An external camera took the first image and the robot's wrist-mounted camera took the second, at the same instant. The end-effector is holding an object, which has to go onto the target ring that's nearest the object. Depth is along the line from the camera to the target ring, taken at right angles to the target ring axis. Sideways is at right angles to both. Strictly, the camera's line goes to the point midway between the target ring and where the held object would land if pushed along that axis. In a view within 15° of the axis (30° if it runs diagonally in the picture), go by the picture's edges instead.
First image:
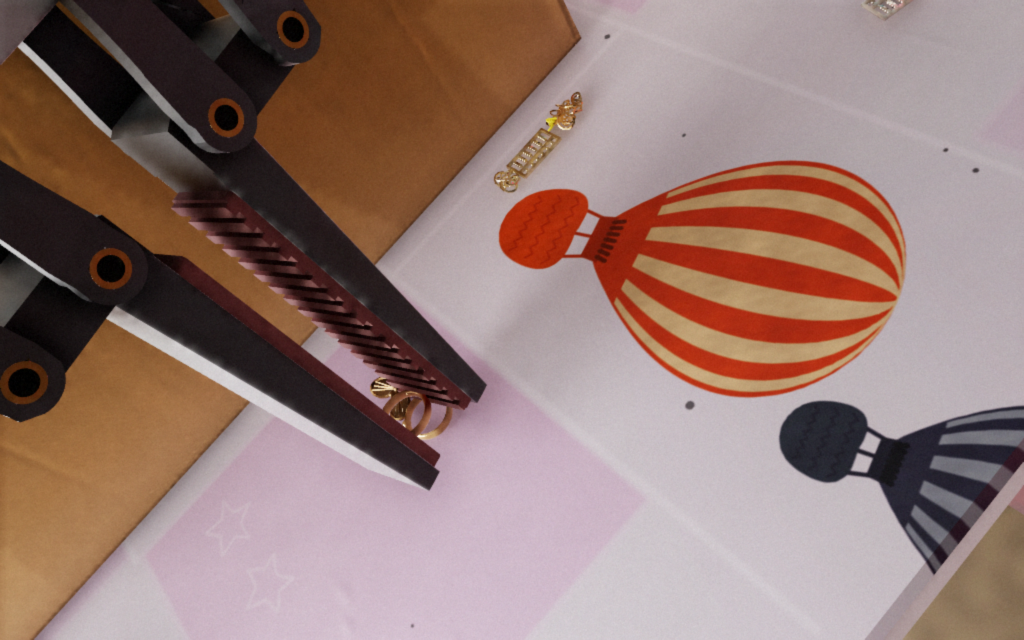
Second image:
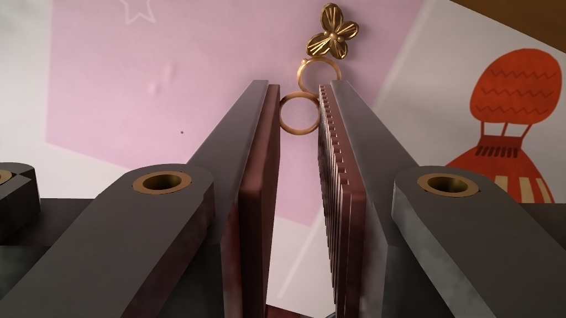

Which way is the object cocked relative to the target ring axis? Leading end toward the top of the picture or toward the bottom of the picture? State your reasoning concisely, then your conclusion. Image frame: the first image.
Leading end at x=408, y=416
10 mm back along its center line: x=385, y=395
If it were straight, that would be at x=384, y=397
The difference has a component of 2.5 px toward the top of the picture
At about 4.74 px/mm, that's 2.5 / 4.74 = 0.5 mm
Its rear end leans asin(0.5 / 10) = 3° that way, so its leading end points toward the bottom of the picture
Final answer: Down
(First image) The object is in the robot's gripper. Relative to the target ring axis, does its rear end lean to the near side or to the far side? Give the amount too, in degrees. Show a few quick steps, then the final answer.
Leading end at x=408, y=416
10 mm back along its center line: x=385, y=395
If it were straight, that would be at x=384, y=397
The difference has a component of 1.2 px to the far side
At about 3.46 px/mm, that's 1.2 / 3.46 = 0.3 mm
Its rear end leans asin(0.3 / 10) = 2° that way, so its leading end points to the near side
Final answer: Far side, 2 deg
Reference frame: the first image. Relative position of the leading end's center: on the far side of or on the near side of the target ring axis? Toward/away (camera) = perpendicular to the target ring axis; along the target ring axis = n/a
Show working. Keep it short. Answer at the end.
The first image: leading end at x=408, y=416, target ring at x=424, y=413
The second image: leading end at x=300, y=111, target ring at x=317, y=78
Let g be the gap along the axis, d the offset away from the first image's camera, and s the offset downward in the first image
s ≈ 2.8 mm
In the first image it looks 2.4 mm out along the axis: 0.64 g + 0.77 d - 0.01 s = 2.4
In the second image it looks 9.0 mm out along the axis: 0.39 g - 0.9 d - 0.22 s = 9.0
Solving: g = 10.9 mm, d = -5.9 mm
Final answer: Near side
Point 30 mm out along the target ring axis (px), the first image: x=353, y=356
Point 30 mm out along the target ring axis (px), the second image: x=315, y=129
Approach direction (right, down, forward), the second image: [0.08, -0.54, 0.84]
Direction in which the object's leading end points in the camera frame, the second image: [0.02, -0.52, 0.85]
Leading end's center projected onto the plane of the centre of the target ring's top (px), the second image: x=302, y=94
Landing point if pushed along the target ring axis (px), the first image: x=432, y=435
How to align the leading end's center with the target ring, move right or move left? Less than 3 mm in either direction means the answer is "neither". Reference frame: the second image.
Right
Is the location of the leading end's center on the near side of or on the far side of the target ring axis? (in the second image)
Far side
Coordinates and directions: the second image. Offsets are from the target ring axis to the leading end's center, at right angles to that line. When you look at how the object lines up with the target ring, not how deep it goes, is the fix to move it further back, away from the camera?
No
